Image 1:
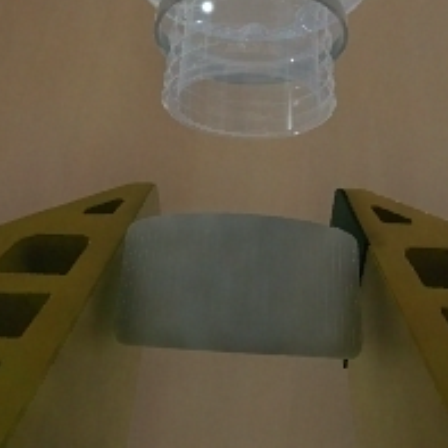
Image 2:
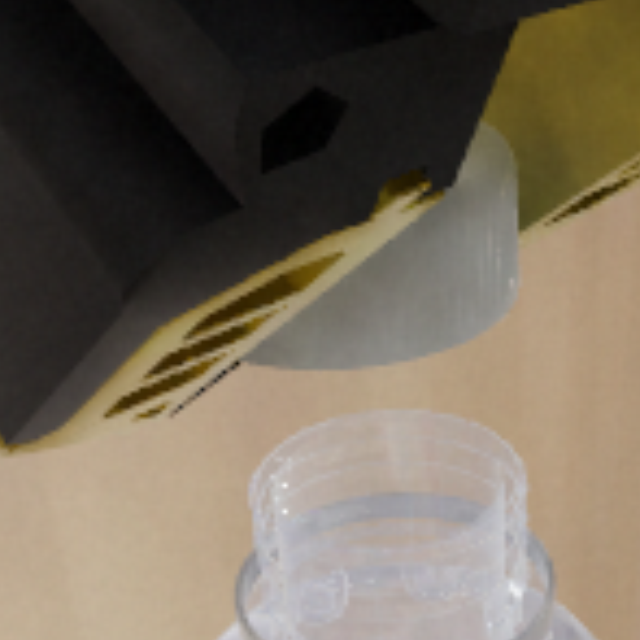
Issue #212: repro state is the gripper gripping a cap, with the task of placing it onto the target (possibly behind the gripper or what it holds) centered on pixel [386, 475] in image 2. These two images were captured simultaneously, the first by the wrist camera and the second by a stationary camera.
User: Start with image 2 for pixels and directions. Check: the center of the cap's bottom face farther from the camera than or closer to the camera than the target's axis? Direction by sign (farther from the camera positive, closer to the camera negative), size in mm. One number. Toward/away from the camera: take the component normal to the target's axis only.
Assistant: 4

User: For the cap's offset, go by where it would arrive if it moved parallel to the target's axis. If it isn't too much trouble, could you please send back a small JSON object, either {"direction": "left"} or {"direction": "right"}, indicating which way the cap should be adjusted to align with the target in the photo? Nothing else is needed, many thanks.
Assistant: {"direction": "right"}

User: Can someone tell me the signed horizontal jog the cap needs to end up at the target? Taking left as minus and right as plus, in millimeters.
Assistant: +3 mm
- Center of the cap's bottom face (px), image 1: (241, 239)
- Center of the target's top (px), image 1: (247, 110)
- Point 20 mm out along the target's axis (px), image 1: (243, 238)
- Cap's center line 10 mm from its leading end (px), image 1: (238, 313)
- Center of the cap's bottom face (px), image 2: (343, 289)
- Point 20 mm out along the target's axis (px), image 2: (374, 298)
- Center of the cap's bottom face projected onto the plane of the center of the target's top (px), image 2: (357, 454)
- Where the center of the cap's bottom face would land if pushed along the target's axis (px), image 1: (245, 122)
